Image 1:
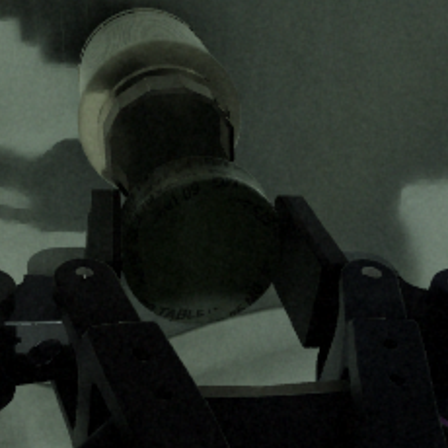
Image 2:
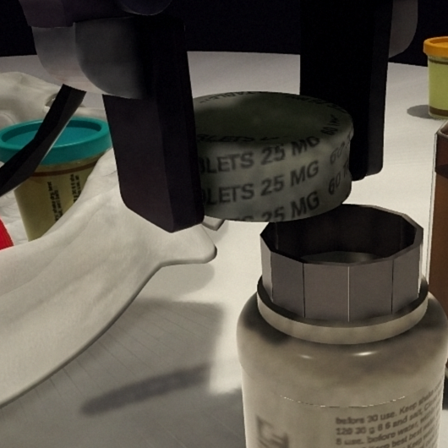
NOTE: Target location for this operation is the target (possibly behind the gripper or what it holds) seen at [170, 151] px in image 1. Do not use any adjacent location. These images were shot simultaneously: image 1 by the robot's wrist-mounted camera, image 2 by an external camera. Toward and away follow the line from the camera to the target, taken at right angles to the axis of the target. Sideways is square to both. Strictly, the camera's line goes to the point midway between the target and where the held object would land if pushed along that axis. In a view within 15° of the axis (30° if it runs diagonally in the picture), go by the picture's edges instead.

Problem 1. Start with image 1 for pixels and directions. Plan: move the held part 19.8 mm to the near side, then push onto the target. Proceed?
No. Swing the held part's back end 3.5 deg to the far side, pivoting on its leading end. Then make that move, and guide it straight on.

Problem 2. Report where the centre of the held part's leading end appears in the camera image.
[195, 229]

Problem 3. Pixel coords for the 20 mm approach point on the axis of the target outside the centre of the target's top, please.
[181, 183]

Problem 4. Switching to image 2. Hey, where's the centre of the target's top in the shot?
[342, 230]

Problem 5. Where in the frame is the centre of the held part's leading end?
[259, 183]

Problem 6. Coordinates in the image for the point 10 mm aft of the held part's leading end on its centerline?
[259, 138]

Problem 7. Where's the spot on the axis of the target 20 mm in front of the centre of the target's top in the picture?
[342, 135]

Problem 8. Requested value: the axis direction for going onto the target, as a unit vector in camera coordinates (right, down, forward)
[0.02, 0.89, 0.45]

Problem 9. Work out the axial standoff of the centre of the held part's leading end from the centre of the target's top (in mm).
7.1 mm

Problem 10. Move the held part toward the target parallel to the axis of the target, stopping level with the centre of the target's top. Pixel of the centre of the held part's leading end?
[261, 214]

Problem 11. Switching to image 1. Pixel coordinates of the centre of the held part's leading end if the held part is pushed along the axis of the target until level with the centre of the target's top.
[191, 217]

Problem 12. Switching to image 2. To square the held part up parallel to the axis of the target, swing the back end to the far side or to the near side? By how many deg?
far side, 2.2 deg

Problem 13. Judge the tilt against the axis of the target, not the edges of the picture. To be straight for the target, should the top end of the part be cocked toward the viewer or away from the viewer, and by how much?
Away from the viewer, 2.2°
